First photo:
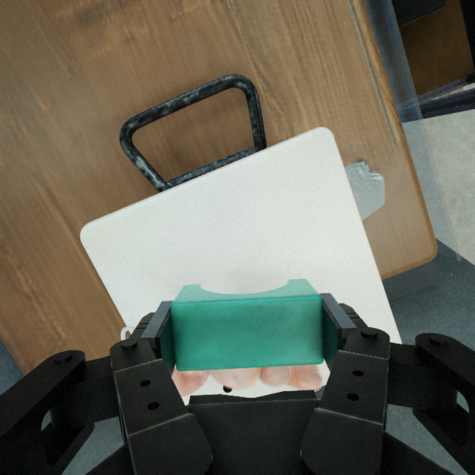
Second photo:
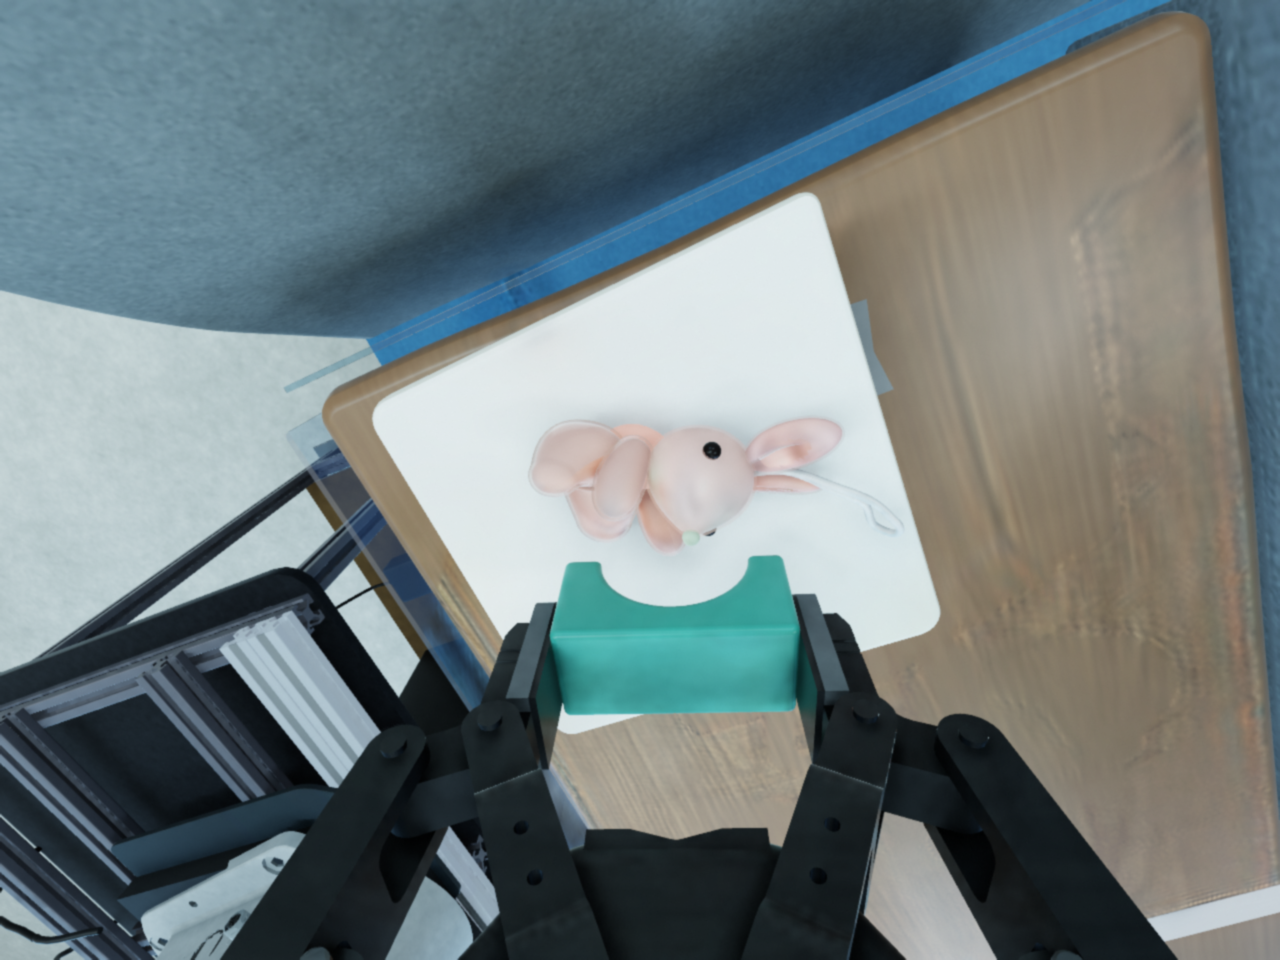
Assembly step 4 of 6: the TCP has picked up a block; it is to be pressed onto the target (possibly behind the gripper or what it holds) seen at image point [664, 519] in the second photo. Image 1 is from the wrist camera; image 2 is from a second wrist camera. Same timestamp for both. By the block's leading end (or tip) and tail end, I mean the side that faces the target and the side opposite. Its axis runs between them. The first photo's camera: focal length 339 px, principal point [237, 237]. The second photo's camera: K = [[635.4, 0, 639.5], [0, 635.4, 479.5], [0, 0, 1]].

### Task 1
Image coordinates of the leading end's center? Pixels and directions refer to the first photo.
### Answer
[246, 310]
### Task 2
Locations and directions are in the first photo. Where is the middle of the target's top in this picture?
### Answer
[250, 299]
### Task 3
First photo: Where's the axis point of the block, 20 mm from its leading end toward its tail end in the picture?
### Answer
[247, 325]
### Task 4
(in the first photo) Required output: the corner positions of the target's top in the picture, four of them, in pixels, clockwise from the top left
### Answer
[73, 230], [329, 121], [408, 361], [187, 440]
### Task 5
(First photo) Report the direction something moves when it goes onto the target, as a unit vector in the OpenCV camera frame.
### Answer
[-0.01, -0.23, 0.97]
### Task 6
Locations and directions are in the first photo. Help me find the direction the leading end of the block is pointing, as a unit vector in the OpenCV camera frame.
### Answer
[0.00, -0.12, 0.99]
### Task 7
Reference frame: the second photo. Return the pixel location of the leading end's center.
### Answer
[675, 596]
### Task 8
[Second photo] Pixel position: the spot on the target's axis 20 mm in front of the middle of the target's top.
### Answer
[663, 549]
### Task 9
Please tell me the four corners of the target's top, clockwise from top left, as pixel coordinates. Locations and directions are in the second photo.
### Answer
[351, 397], [816, 189], [946, 629], [562, 741]
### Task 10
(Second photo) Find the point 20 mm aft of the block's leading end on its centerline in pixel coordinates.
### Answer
[675, 646]
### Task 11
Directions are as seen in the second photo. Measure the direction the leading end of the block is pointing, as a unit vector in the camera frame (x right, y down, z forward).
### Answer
[0.04, -0.50, 0.87]
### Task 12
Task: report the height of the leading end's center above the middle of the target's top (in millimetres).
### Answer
32
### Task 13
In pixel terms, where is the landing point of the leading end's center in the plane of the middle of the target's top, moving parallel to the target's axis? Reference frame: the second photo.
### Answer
[675, 542]
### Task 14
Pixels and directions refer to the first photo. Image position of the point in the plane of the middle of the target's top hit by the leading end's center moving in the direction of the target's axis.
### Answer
[244, 285]
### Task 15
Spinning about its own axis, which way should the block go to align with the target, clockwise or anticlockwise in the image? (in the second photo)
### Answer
It should go anticlockwise.
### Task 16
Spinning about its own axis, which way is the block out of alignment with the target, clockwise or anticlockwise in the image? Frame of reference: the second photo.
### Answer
It's out clockwise.
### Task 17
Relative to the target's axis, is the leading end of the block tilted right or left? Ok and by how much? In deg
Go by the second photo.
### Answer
1° left
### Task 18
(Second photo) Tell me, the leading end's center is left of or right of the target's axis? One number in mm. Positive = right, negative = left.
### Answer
4
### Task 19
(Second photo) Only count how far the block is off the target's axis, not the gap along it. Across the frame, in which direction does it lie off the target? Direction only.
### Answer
right
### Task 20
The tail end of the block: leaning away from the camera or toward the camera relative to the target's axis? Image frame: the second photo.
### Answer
Away
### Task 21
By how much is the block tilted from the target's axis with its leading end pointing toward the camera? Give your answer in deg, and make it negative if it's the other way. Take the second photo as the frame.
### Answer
7
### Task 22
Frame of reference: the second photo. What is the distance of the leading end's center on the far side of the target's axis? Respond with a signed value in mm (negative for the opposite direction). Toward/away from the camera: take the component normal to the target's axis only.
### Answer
9
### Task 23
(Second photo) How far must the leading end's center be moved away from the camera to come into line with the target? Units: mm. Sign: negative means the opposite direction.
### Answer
-9
